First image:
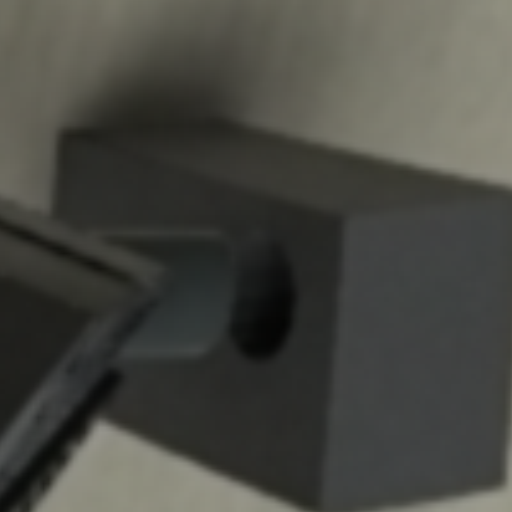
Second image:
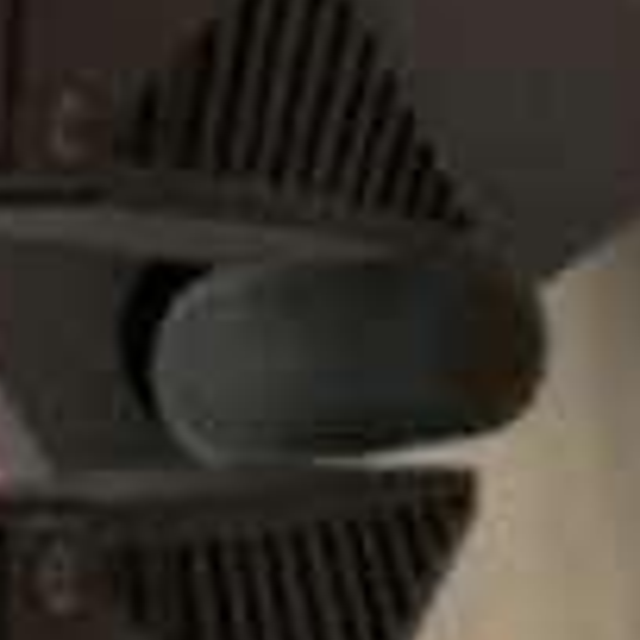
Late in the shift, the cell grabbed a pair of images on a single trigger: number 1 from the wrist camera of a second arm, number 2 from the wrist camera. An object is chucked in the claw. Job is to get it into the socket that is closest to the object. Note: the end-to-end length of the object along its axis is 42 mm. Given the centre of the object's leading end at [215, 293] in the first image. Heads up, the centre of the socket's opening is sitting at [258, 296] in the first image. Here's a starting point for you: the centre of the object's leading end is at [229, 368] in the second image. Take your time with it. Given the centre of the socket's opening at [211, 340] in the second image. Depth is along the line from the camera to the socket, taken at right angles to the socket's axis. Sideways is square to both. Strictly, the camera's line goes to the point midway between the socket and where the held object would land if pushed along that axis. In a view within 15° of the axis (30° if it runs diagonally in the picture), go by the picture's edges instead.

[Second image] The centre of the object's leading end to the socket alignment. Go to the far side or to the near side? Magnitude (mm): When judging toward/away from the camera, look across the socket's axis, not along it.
0.6 mm to the far side
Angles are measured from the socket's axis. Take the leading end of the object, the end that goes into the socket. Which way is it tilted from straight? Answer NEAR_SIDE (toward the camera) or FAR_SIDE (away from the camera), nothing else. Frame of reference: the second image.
NEAR_SIDE
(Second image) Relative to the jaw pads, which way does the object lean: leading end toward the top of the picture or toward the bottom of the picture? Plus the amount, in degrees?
0°
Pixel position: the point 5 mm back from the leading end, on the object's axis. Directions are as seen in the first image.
[178, 291]
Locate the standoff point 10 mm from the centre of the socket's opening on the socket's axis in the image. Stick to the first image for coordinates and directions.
[189, 304]
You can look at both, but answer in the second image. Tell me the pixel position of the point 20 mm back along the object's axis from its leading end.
[346, 368]
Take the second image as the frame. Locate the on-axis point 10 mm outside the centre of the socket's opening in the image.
[244, 340]
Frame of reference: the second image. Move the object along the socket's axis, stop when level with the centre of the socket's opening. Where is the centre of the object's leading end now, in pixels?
[205, 367]
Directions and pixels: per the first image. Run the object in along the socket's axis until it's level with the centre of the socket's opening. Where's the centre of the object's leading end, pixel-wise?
[266, 287]
